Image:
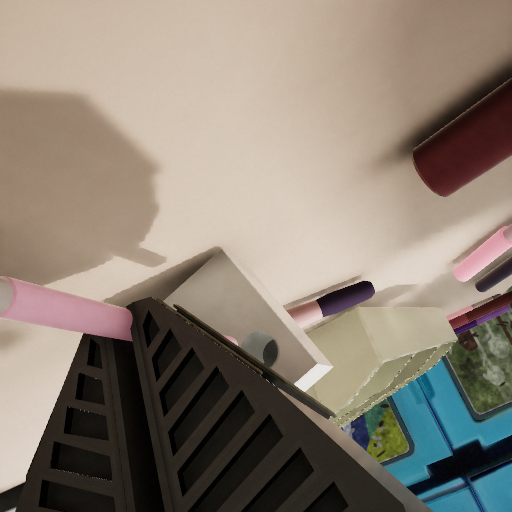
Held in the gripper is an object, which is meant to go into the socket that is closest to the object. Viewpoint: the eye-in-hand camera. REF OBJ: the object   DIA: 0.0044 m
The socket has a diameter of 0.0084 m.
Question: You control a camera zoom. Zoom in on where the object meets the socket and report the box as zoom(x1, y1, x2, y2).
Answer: zoom(160, 260, 320, 420)
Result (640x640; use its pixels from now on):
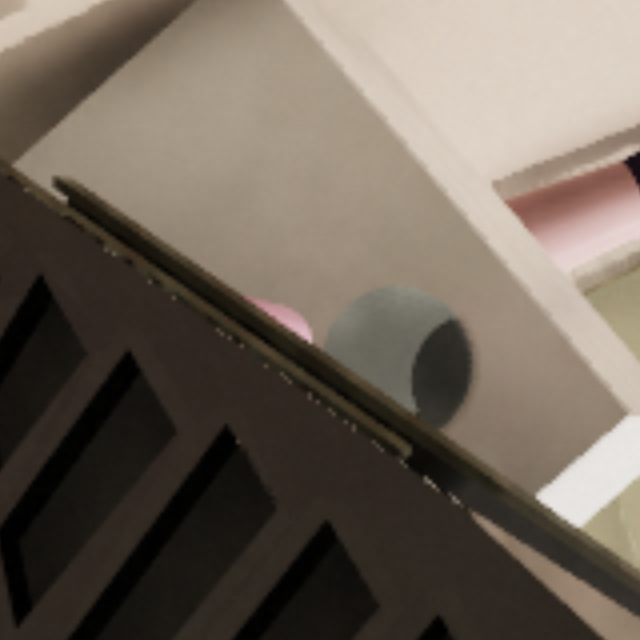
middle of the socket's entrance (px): (396, 364)
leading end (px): (278, 349)
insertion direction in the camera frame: [0.25, 0.21, 0.95]
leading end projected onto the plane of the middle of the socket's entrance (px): (310, 355)
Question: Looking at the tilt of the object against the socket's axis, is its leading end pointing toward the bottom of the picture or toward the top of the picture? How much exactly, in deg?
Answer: Hard to tell from this view: somewhere between 28° up and 19° down. A closer look or another angle would help.
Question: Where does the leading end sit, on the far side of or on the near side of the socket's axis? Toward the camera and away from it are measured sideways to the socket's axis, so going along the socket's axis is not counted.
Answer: far side
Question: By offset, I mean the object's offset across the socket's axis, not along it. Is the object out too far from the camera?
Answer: Yes
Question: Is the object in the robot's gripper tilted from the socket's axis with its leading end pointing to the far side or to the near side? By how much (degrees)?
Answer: Can't tell exactly from this view: probably between 41° to the near side and 5° to the far side. I'd look again from closer, or from another side.
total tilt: 6°
